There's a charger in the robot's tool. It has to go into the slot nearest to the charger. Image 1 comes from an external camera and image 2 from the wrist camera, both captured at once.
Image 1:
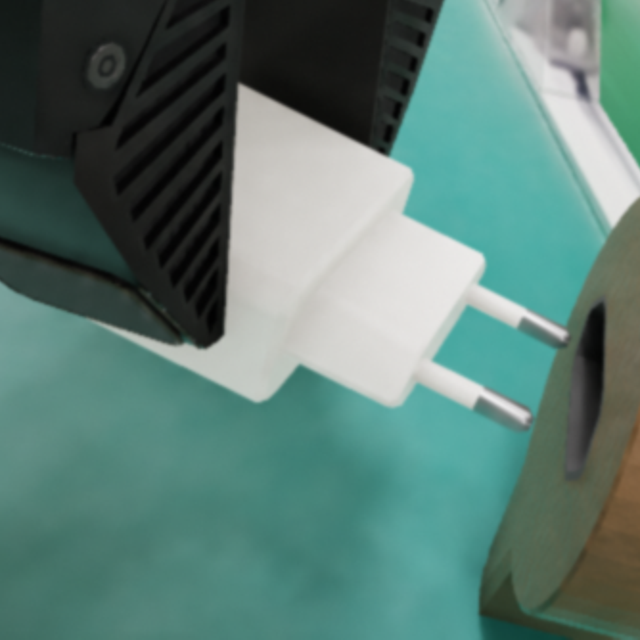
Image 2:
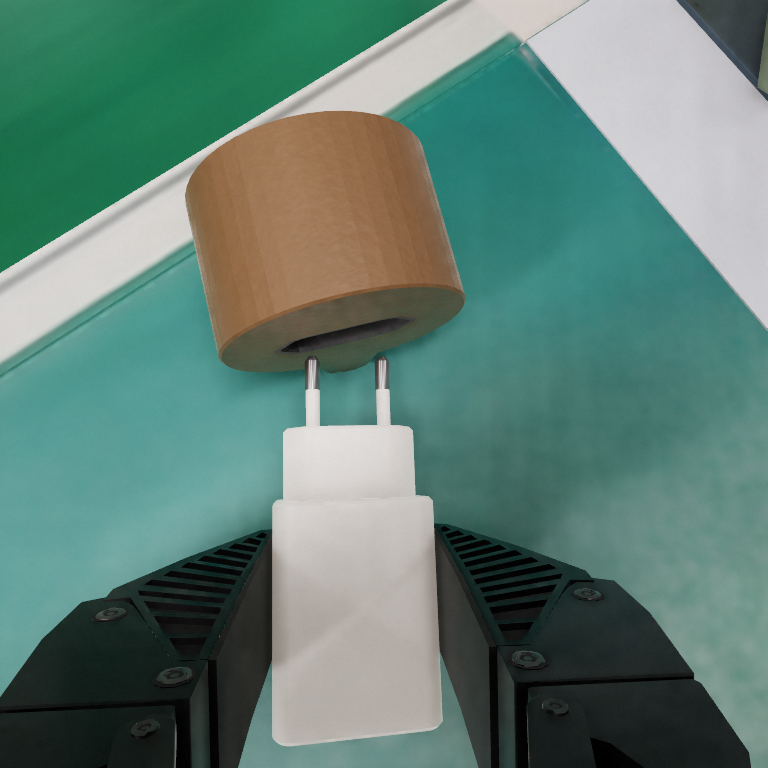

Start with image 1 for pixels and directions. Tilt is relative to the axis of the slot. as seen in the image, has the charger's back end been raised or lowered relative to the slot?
it's been raised.

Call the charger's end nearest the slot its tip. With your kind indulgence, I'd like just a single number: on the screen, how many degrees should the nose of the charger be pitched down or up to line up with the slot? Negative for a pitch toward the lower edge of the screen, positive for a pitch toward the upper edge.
+8.0°

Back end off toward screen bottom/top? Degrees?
Toward screen top, 8.0°

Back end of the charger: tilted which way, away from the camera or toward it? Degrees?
Away from the camera, 9.6°

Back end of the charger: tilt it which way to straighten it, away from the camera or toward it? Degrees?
Toward the camera, 9.6°

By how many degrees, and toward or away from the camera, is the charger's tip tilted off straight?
9.6 degrees, toward the camera.

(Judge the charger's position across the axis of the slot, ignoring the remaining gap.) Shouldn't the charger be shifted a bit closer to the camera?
Yes

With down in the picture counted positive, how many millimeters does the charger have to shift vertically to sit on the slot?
-1.8 mm
